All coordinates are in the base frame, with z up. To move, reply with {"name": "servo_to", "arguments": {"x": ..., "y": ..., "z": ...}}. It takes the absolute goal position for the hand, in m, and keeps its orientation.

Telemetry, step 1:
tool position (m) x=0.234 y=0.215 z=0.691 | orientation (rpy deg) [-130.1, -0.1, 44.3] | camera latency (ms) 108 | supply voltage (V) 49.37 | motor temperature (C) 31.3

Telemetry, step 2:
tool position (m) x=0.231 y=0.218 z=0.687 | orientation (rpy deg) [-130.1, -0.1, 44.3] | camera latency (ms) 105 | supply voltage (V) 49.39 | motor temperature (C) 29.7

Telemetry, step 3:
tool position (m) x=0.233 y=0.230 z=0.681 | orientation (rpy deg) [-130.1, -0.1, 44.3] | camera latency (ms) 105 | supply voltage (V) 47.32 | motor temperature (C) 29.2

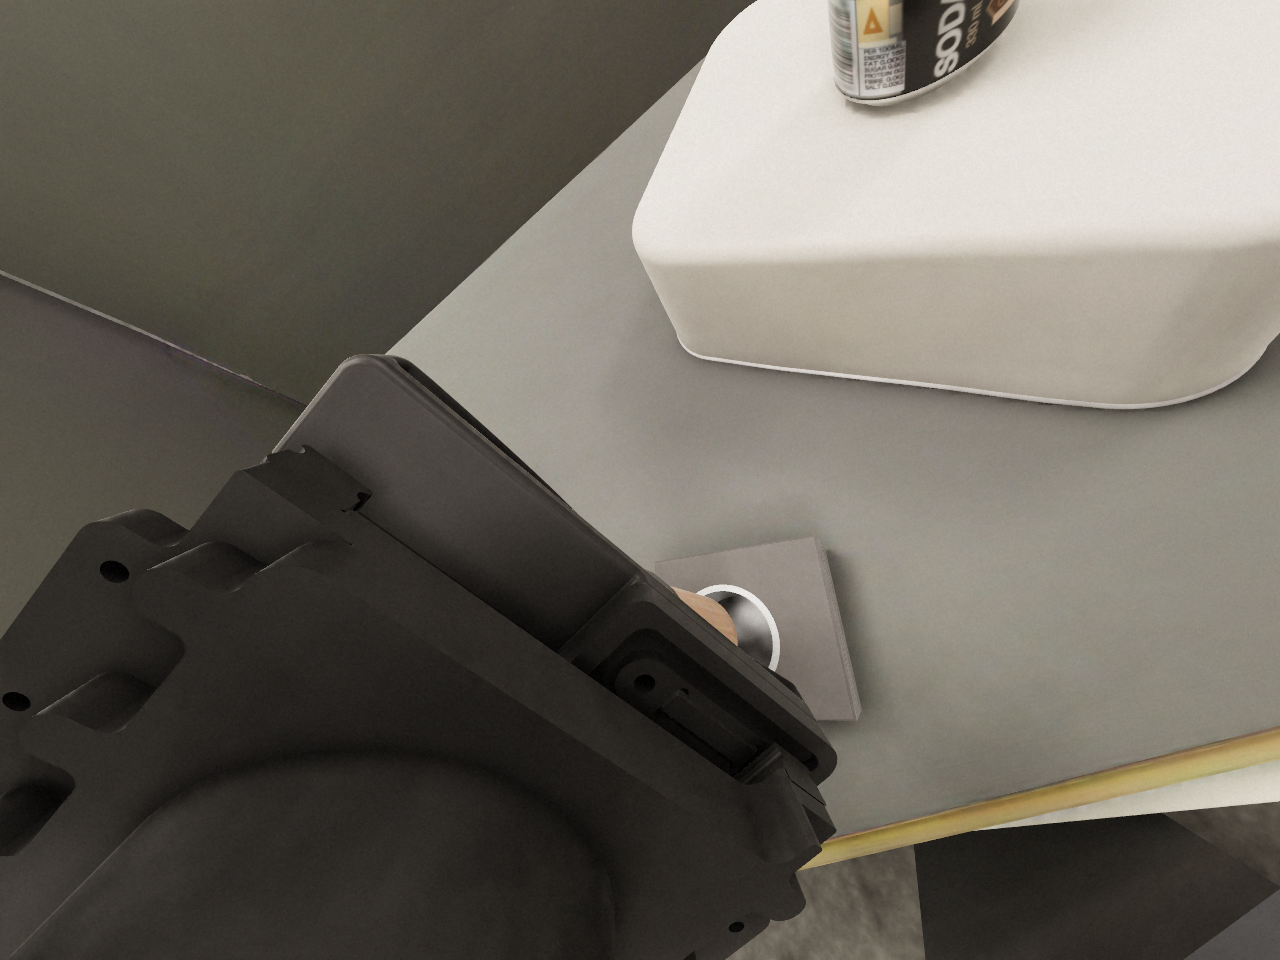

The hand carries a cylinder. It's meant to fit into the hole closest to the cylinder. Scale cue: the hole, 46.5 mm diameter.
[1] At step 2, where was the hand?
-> x=0.231 y=0.218 z=0.687

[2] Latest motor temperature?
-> 29.2 C

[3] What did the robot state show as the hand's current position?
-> x=0.233 y=0.230 z=0.681

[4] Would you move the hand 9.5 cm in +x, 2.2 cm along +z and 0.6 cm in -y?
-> {"name": "servo_to", "arguments": {"x": 0.328, "y": 0.224, "z": 0.703}}
